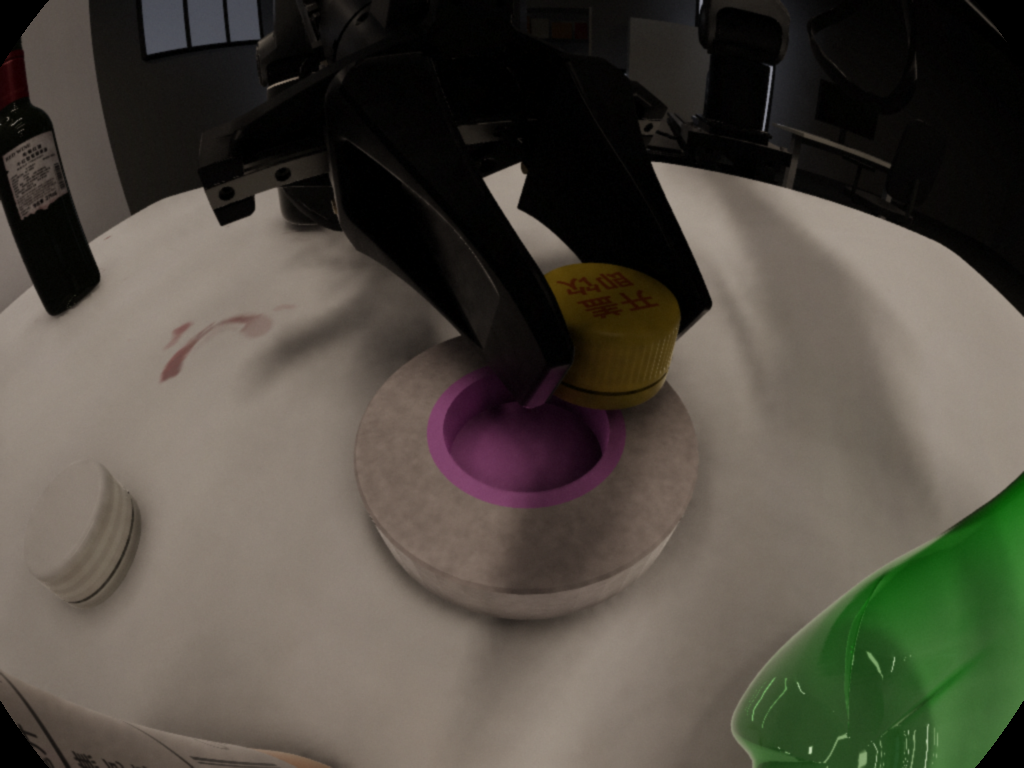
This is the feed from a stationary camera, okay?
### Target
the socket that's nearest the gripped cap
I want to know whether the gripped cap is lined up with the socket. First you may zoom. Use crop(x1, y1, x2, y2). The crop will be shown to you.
crop(410, 160, 830, 580)
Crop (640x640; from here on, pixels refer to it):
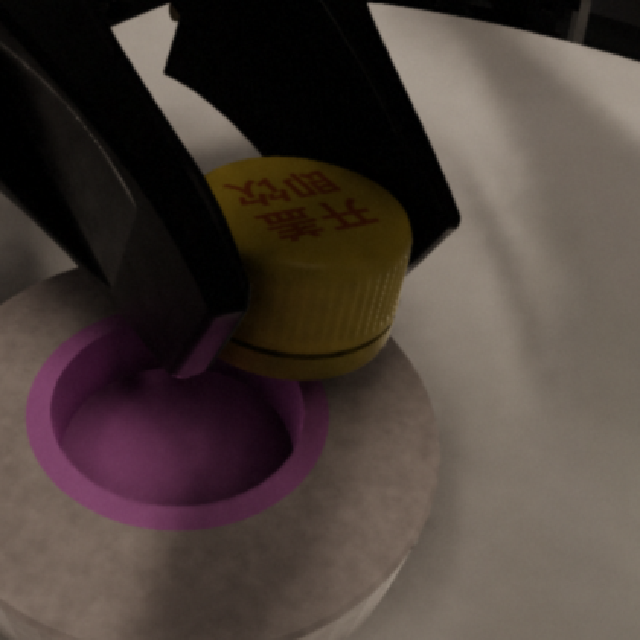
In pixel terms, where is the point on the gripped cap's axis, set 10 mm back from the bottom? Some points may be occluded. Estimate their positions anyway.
(295, 246)
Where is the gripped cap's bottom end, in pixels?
(286, 304)
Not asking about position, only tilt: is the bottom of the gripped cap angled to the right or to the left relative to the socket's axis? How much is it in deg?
1 degree left
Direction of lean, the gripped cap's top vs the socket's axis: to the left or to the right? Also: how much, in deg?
1 degree right
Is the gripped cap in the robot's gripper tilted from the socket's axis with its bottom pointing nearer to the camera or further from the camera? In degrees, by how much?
0 degrees
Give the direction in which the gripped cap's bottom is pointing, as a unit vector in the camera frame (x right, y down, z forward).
[0.00, 0.74, 0.67]
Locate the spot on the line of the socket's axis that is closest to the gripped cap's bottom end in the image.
(177, 379)
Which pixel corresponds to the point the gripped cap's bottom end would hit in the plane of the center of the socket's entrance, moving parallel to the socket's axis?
(283, 324)
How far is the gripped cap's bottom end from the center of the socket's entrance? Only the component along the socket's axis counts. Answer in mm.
4 mm
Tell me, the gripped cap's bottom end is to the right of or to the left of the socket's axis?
Right
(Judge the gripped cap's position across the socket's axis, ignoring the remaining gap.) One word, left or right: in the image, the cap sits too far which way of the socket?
right
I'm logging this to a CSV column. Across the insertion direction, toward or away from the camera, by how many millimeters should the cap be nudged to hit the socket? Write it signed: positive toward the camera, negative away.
17
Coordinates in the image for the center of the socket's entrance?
(177, 399)
